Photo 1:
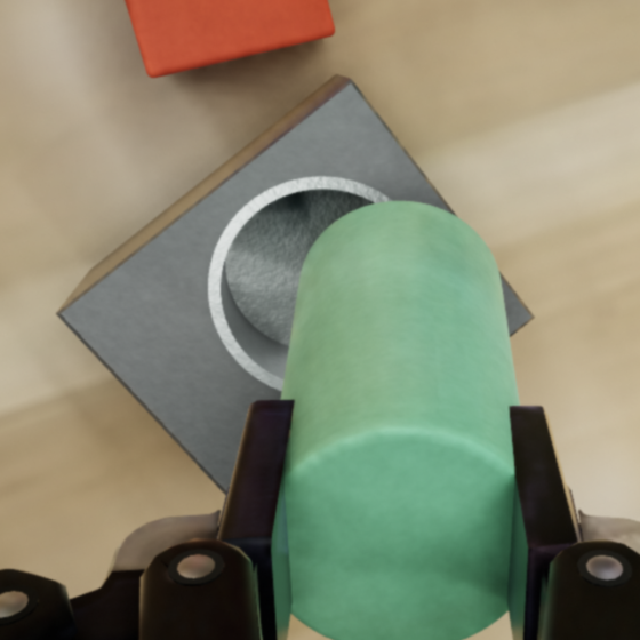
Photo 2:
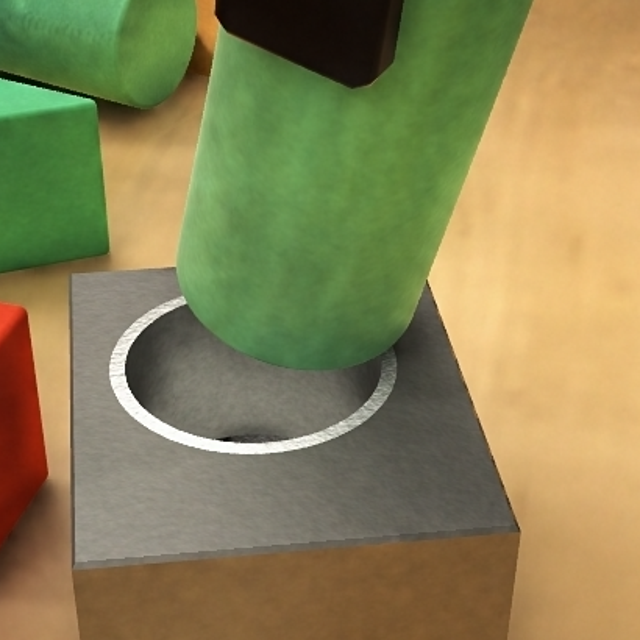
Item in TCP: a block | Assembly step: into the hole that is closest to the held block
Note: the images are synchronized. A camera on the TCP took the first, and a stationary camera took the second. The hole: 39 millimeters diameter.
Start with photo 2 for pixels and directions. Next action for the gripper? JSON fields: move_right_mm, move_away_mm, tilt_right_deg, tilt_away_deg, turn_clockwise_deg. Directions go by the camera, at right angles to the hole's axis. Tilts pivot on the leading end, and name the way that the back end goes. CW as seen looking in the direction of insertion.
{"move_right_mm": -6.7, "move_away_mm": -12.4, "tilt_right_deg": -11, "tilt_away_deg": 14, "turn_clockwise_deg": 0}
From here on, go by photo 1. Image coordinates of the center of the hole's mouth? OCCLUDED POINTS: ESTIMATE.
[324, 290]
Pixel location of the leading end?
[401, 291]
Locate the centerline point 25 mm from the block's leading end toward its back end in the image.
[400, 360]
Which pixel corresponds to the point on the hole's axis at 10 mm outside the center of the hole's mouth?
[326, 300]
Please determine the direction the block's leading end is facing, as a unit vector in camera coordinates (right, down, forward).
[-0.06, -0.51, 0.86]
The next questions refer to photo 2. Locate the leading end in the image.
[296, 278]
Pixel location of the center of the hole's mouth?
[253, 362]
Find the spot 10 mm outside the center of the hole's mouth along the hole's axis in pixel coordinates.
[252, 307]
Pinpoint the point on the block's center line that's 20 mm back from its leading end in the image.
[322, 186]
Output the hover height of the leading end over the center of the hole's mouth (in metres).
0.0070
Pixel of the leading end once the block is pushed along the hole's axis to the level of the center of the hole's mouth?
[296, 315]
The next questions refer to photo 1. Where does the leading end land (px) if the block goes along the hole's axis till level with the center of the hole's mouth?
[396, 284]
